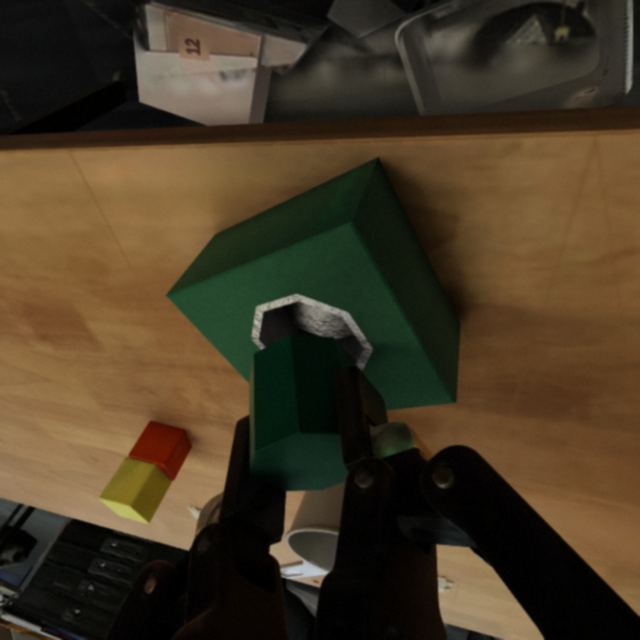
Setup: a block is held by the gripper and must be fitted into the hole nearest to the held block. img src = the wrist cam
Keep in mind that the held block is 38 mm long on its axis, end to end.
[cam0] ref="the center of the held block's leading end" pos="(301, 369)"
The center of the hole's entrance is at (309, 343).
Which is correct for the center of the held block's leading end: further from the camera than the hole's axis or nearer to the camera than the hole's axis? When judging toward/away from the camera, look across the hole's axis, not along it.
further
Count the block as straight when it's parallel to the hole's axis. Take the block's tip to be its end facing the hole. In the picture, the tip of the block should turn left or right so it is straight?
right
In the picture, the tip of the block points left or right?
left
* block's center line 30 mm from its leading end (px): (309, 442)
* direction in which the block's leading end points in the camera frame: [-0.12, -0.70, 0.70]
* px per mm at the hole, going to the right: 2.6
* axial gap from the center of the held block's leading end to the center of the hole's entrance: 9.0 mm
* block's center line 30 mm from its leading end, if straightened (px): (274, 439)
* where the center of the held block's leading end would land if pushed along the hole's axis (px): (308, 351)
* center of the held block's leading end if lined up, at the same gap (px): (302, 361)
